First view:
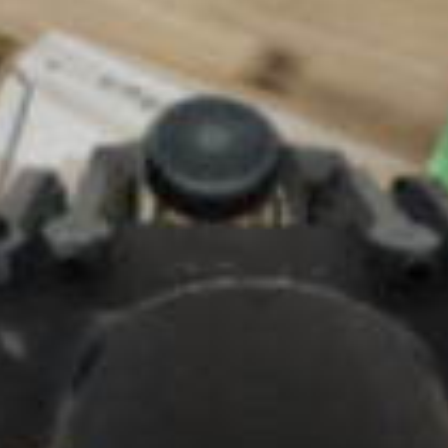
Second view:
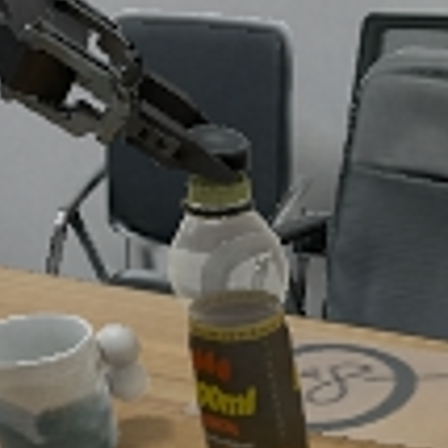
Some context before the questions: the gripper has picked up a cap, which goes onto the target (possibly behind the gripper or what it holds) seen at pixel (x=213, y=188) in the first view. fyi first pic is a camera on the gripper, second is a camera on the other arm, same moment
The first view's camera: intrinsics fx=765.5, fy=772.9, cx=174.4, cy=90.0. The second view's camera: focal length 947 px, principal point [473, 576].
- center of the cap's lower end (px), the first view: [211, 168]
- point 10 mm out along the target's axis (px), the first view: [210, 169]
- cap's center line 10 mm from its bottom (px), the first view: [212, 145]
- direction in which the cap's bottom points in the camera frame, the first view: [0.00, 0.73, 0.68]
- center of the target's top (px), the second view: [217, 179]
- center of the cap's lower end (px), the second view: [215, 161]
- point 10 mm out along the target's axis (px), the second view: [215, 161]
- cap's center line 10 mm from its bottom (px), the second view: [214, 143]
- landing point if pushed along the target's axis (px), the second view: [217, 179]
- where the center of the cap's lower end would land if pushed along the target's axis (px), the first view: [214, 187]
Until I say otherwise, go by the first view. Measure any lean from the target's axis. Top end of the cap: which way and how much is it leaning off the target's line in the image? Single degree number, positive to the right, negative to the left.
8°
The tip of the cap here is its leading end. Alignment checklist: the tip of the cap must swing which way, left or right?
right
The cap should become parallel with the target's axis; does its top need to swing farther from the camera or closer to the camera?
closer
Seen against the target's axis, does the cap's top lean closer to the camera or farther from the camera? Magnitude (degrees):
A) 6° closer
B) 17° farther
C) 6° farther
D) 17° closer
C
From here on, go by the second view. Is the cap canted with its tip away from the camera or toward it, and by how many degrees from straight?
Tip away from the camera, 8°
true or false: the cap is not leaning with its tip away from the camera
false
